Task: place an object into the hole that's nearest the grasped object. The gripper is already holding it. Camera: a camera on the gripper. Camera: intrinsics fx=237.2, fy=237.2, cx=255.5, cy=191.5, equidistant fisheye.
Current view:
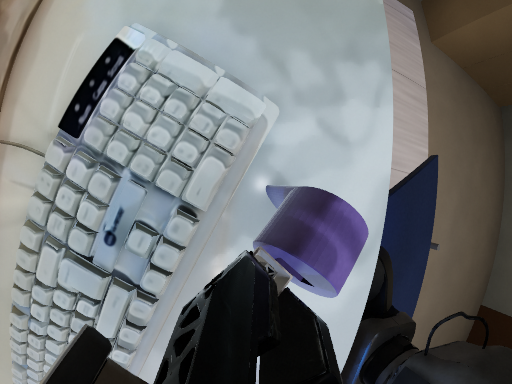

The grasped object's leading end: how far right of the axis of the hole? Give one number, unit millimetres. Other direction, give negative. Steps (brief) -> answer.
Leading end at [273, 261], hole at [293, 272]
Gap along the axis ≈ 0.6 mm
Pushed straight in, it lands at [273, 259]
Its miss has a component of 22.9 px left
Scale that way ≈ 2.11 px/mm
Offset = 22.9 / 2.11 = 10.9 mm
Answer: -10.9
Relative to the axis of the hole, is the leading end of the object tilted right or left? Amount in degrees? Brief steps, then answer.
Leading end at [273, 261]
10 mm back along its center line: [260, 277]
If it were straight, that would be at [260, 277]
The difference has a component of 0.7 px left
At about 2.14 px/mm, that's 0.7 / 2.14 = 0.3 mm
Its rear end leans asin(0.3 / 10) = 2° that way, so its leading end points right
Answer: right, 2°
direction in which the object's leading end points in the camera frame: [0.61, -0.69, 0.40]
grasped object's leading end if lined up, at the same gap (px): [292, 273]
